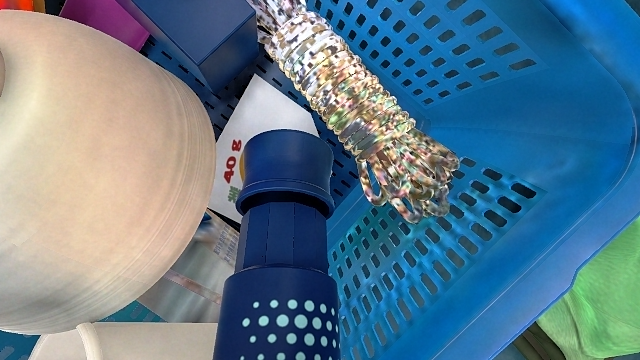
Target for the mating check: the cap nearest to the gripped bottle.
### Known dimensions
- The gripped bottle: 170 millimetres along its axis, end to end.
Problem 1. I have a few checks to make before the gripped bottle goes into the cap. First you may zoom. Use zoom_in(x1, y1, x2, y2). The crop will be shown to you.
zoom_in(140, 110, 390, 360)
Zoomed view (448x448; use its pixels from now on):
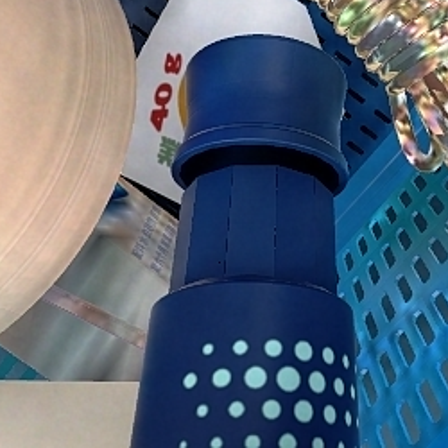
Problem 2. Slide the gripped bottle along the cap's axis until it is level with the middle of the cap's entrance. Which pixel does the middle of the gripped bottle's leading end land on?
[260, 187]
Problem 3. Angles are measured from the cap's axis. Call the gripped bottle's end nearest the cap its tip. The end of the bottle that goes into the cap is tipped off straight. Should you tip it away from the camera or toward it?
toward
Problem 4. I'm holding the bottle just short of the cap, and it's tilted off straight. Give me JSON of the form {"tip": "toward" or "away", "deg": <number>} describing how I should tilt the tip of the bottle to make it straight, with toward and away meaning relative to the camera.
{"tip": "toward", "deg": 7}
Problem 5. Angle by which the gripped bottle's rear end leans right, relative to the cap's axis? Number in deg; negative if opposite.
1
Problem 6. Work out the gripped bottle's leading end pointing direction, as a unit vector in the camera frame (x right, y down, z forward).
[-0.02, -0.81, 0.58]
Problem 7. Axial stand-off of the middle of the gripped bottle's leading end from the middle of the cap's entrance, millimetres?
4.7 mm
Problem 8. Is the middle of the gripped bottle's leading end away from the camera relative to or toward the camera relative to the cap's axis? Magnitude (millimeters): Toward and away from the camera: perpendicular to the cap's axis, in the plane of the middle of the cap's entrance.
away, 5.2 mm
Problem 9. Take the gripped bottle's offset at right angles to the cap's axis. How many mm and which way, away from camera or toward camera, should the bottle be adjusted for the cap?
5.2 mm toward the camera.
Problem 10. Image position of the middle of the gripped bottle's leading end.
[259, 203]
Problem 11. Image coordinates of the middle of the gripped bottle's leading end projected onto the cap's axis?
[259, 196]
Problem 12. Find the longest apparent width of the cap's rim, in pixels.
160 px
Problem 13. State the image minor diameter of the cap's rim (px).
63 px
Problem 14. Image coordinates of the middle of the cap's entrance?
[260, 180]
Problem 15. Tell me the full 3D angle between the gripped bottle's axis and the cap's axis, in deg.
7°
